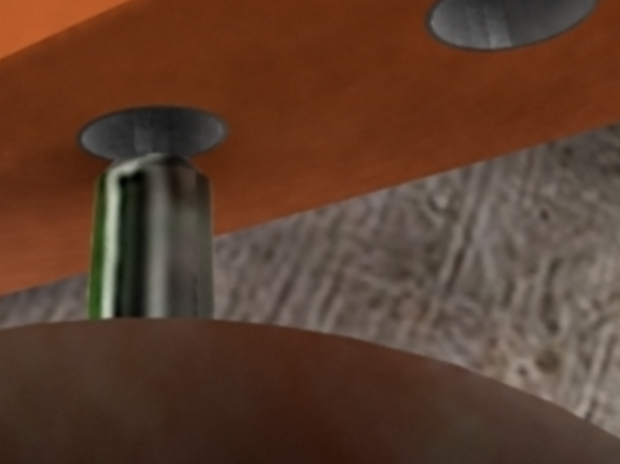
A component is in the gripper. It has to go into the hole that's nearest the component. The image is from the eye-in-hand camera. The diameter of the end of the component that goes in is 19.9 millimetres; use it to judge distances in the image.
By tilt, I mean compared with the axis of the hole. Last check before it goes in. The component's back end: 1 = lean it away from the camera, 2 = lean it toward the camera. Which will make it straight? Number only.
2
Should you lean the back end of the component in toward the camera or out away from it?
toward
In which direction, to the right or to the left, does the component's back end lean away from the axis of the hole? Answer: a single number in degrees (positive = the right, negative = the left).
-4
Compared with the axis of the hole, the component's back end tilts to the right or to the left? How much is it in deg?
4° left
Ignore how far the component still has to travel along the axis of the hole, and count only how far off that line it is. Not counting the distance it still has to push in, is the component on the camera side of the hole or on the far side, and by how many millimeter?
On the far side, 4.0 mm.
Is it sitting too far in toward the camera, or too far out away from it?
Too far out away from it
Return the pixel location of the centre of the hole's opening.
(152, 136)
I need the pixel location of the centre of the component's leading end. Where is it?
(153, 166)
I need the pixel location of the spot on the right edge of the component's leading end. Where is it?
(202, 166)
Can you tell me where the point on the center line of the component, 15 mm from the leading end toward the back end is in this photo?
(152, 253)
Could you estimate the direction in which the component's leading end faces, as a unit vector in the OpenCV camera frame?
[0.03, -0.96, 0.27]
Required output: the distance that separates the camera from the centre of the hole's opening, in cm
18.6 cm
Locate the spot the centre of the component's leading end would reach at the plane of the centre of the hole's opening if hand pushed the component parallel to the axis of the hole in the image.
(151, 145)
